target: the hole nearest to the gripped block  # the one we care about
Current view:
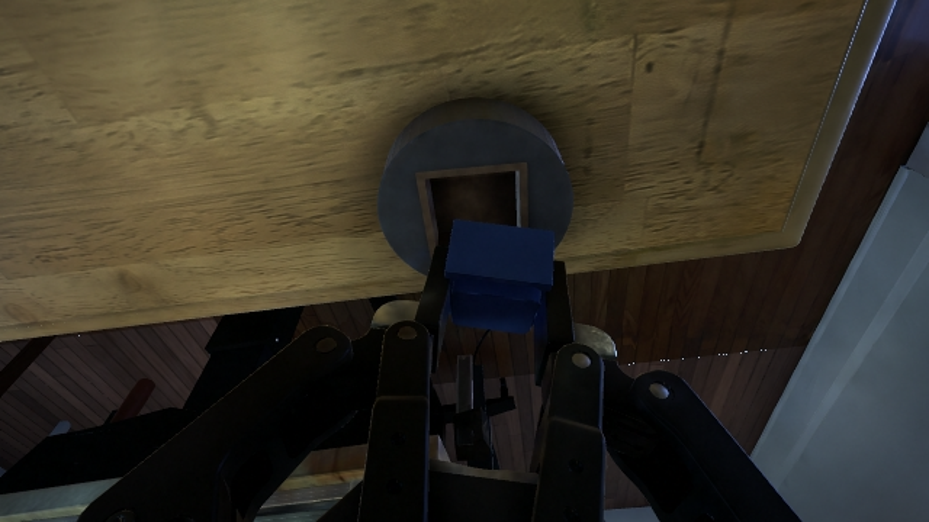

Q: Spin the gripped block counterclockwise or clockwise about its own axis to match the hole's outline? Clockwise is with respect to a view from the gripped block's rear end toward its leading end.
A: counterclockwise
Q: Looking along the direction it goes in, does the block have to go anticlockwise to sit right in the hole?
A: Yes
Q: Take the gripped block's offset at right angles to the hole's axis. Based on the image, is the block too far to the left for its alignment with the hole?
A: No
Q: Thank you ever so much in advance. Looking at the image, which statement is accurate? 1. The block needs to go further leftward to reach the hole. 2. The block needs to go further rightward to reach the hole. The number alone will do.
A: 1
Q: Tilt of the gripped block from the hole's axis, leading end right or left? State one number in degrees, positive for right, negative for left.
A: 10.5
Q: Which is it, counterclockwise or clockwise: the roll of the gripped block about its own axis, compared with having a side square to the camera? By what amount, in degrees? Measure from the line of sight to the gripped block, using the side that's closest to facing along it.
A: 1.8° clockwise
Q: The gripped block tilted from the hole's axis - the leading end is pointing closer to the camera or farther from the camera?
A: closer
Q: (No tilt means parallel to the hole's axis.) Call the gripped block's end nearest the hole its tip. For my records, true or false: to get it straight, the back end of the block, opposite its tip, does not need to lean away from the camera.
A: True
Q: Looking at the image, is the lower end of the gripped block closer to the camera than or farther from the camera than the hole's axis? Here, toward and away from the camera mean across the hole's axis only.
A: farther
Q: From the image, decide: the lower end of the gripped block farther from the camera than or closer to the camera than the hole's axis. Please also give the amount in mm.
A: 3 mm farther
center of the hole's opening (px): (475, 214)
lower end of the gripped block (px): (499, 251)
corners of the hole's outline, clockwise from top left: (424, 179), (519, 170), (520, 246), (437, 253)
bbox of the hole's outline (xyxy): [424, 170, 520, 253]
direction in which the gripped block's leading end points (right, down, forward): [0.13, -0.86, 0.50]
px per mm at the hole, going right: 2.7
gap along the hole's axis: 19 mm
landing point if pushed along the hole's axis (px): (495, 220)
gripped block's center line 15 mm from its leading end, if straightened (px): (503, 279)
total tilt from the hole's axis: 22.8°
